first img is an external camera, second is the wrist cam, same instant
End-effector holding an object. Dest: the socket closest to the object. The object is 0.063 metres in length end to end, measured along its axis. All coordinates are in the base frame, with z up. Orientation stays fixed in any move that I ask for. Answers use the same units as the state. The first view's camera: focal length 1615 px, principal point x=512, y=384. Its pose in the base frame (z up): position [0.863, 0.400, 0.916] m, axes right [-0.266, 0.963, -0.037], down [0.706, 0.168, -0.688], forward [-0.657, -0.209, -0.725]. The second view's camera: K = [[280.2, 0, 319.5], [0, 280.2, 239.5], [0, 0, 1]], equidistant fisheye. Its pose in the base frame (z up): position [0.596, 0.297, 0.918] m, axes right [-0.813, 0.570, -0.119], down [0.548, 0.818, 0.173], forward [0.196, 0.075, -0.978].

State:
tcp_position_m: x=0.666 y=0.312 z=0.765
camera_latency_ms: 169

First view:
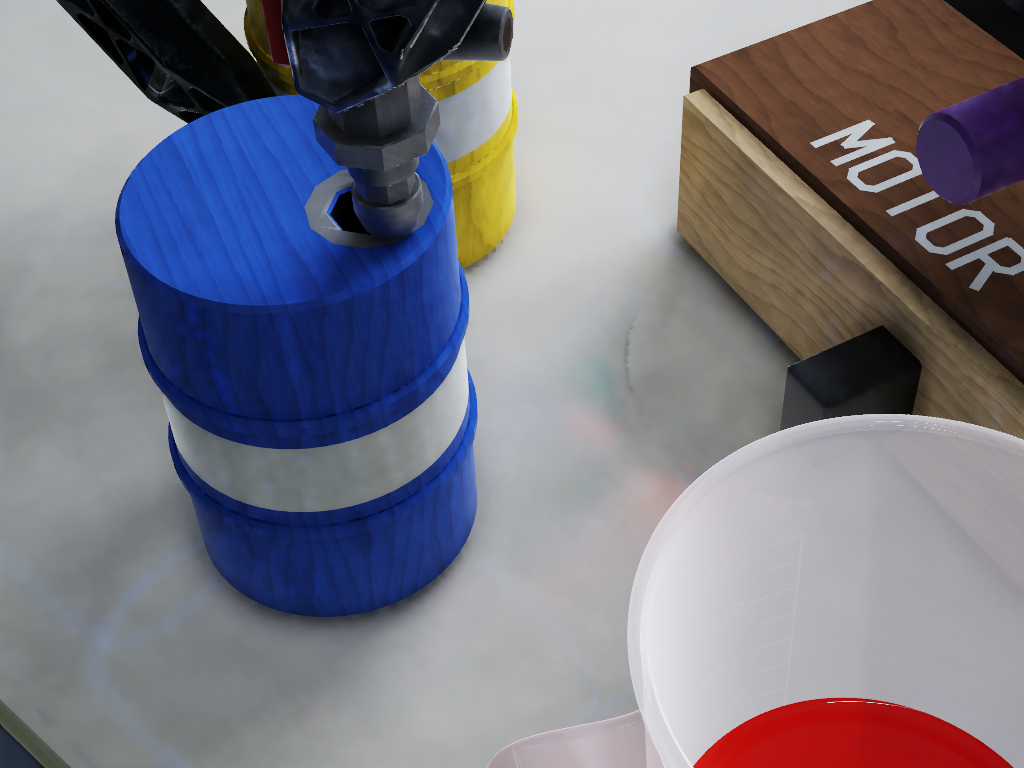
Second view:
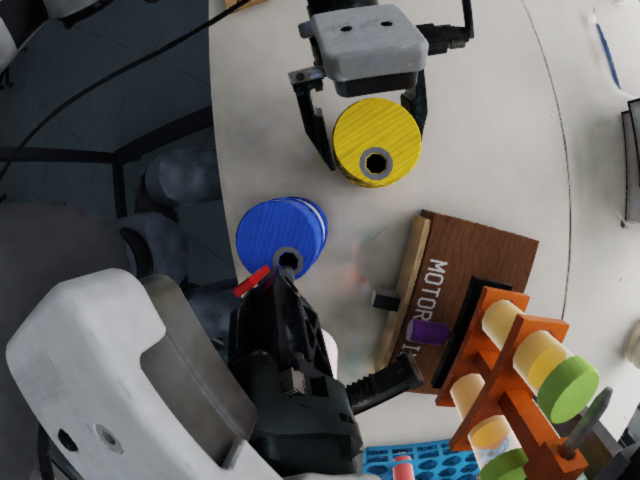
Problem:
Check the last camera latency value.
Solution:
169 ms

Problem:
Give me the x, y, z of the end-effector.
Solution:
x=0.666 y=0.312 z=0.765

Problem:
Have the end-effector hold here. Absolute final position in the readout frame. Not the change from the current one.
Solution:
x=0.666 y=0.312 z=0.765

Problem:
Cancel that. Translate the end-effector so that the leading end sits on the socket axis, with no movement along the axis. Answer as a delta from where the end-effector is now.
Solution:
x=-0.004 y=-0.006 z=0.000
